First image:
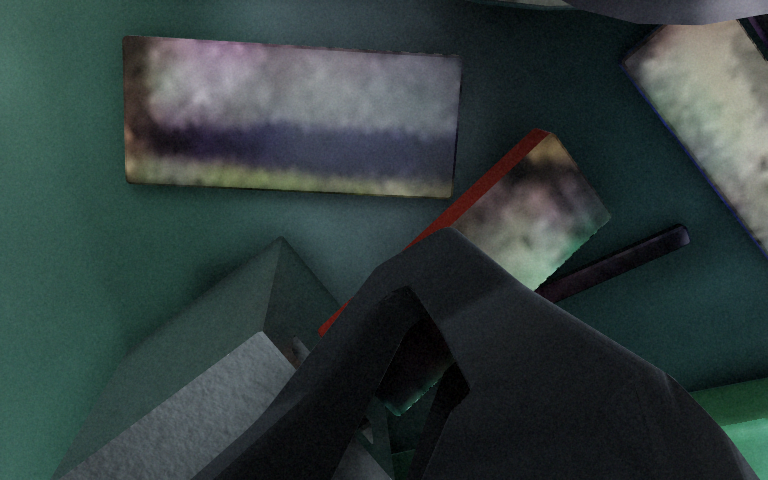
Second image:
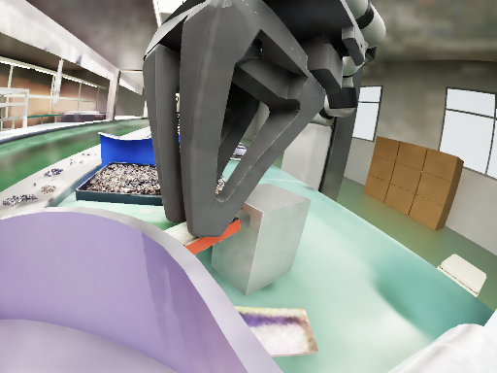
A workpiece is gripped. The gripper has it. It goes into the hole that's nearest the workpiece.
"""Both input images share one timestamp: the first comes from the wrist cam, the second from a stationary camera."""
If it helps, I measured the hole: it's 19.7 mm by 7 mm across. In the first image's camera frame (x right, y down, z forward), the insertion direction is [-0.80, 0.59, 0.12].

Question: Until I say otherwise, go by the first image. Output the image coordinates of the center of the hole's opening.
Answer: [333, 389]

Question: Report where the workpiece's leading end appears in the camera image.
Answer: [357, 375]

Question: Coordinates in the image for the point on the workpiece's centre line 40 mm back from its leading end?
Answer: [543, 201]

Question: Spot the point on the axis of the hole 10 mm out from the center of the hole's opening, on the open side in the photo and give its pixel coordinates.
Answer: [385, 351]

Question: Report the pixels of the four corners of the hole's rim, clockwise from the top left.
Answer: [294, 333], [371, 423], [373, 446], [291, 352]

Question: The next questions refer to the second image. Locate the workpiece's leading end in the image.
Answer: [227, 219]

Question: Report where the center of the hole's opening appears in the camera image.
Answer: [235, 213]

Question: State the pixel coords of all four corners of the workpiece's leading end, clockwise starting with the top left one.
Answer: [214, 209], [240, 217], [241, 229], [215, 219]

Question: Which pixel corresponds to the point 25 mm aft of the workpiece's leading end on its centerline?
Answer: [182, 240]

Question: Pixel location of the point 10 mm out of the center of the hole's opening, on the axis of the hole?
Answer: [218, 217]

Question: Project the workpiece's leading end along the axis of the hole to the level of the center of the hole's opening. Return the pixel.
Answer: [232, 217]

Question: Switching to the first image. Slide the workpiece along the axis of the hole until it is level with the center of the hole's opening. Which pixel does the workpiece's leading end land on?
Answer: [339, 388]

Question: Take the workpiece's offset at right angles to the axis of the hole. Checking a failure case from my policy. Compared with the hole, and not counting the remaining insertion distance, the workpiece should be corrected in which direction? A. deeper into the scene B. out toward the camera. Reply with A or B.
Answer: B

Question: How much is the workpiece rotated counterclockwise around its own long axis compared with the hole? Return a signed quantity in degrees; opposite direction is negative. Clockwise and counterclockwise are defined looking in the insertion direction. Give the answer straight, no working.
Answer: +10

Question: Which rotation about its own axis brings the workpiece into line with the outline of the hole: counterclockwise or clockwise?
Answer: clockwise

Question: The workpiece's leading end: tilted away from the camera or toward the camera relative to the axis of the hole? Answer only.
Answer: toward
